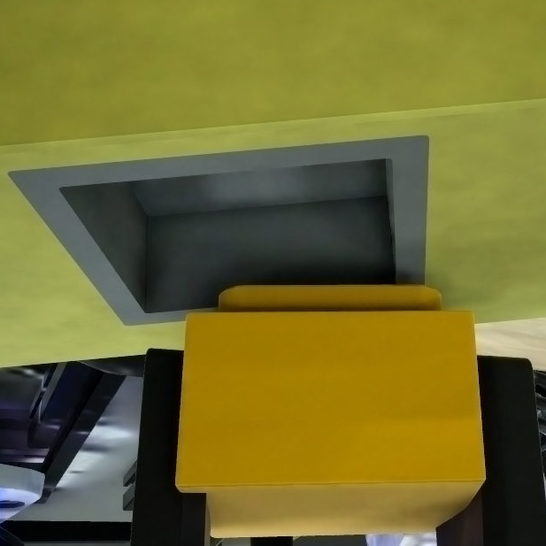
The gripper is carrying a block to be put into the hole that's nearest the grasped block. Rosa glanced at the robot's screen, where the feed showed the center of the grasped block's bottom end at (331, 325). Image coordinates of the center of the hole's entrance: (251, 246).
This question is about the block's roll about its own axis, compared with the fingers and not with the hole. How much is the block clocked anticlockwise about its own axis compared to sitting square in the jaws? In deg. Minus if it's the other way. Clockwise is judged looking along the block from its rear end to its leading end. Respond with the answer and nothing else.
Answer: 6.7
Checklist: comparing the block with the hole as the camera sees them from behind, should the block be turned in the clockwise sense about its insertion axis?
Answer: No
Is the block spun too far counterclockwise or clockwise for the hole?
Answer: Clockwise
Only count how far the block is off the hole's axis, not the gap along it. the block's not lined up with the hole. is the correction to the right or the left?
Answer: to the left
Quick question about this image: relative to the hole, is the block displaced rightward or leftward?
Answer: It's displaced rightward.
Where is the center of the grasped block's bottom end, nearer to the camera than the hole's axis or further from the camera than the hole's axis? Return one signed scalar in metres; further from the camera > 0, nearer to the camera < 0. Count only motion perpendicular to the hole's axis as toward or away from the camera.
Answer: 0.0165
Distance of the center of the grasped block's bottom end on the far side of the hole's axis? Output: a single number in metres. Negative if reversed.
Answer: 0.0165
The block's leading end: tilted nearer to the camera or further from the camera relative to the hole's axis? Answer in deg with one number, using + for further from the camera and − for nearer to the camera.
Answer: 0.1
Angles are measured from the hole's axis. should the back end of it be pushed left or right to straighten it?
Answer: right
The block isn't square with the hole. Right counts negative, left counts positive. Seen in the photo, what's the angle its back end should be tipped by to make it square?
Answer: -3.4°
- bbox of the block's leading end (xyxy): [215, 282, 444, 361]
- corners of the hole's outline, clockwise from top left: (57, 187), (392, 157), (397, 290), (145, 313)
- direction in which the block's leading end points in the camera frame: [-0.03, -0.91, 0.42]
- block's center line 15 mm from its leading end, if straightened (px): (338, 439)
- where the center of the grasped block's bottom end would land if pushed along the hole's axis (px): (329, 299)
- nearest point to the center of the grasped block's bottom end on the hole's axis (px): (252, 275)
